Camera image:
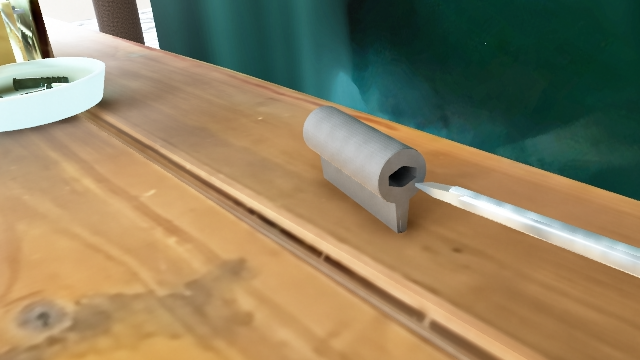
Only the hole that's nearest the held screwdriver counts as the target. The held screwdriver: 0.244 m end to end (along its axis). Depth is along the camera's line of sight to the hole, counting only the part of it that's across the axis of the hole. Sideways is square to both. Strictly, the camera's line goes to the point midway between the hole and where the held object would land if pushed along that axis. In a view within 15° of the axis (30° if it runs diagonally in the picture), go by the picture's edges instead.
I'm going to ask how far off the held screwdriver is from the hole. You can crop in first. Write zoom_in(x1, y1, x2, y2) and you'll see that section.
zoom_in(380, 140, 490, 250)
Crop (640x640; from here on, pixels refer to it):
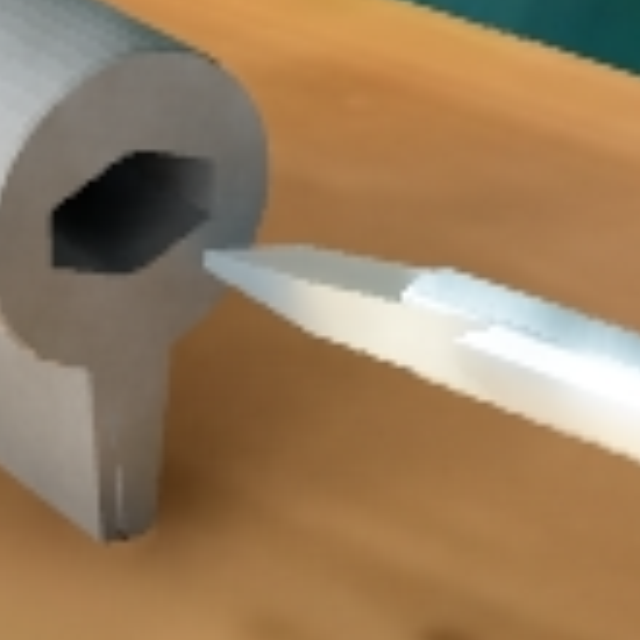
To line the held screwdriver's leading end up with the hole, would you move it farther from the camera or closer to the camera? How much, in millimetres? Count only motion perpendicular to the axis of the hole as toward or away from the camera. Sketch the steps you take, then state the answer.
Leading end at (253, 256), hole at (132, 213)
Gap along the axis ≈ 0.3 mm
Pushed straight in, it lands at (249, 254)
Its miss has a component of 121.1 px farther from the camera
Scale that way ≈ 12.54 px/mm
Offset = 121.1 / 12.54 = 9.7 mm
So: closer, 9.7 mm
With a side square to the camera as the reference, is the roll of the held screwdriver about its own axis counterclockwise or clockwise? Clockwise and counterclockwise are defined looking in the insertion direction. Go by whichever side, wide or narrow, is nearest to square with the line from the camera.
counterclockwise
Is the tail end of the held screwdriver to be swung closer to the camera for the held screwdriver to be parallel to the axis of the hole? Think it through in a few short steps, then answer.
Leading end at (253, 256)
30 mm back along its center line: (615, 388)
If it were straight, that would be at (616, 472)
The difference has a component of 40.3 px closer to the camera
At about 12.62 px/mm, that's 40.3 / 12.62 = 3.2 mm
Its tail end leans asin(3.2 / 30) = 6° that way, so its leading end points farther from the camera
So: no
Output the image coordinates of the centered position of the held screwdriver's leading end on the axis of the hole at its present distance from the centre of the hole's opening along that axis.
(135, 215)
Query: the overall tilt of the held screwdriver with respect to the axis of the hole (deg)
9°
